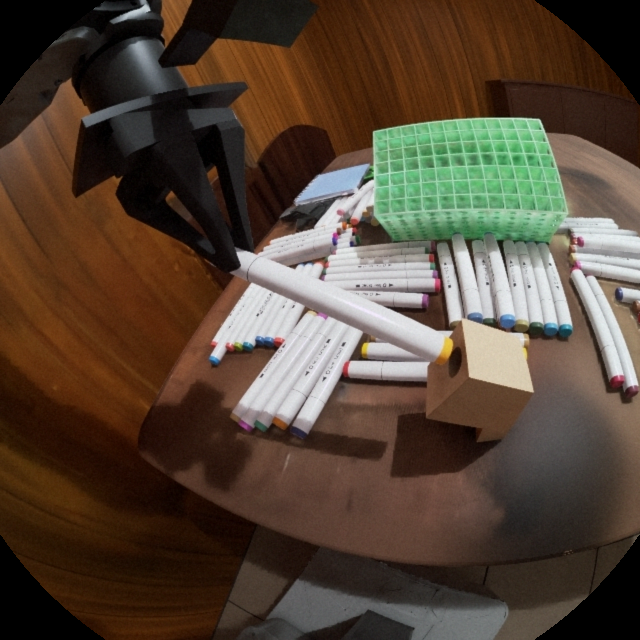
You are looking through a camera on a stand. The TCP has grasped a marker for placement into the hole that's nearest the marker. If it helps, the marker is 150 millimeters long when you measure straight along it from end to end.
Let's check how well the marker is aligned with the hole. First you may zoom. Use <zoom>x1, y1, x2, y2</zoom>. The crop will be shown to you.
<zoom>310, 280, 490, 460</zoom>
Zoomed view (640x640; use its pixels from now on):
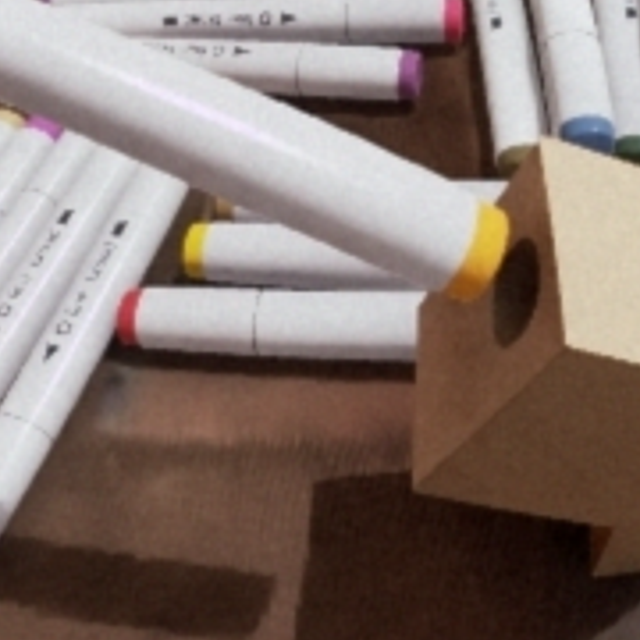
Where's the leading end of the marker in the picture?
(488, 258)
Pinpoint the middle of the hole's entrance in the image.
(515, 292)
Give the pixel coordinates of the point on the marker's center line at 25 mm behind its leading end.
(336, 189)
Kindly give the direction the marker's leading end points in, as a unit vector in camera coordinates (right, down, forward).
[0.89, 0.40, -0.20]
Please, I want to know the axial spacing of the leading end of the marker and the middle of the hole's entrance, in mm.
6.6
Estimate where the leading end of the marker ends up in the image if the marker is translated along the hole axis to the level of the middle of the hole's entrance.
(526, 268)
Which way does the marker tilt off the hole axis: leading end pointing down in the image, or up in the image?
Down
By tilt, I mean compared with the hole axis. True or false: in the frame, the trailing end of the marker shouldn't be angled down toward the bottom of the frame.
False
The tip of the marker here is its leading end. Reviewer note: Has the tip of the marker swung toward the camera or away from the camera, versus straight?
The tip has swung 7° toward the camera.
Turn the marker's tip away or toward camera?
away
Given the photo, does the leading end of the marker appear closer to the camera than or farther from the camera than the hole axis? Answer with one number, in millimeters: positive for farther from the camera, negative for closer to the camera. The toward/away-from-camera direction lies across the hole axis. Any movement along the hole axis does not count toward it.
-1.7
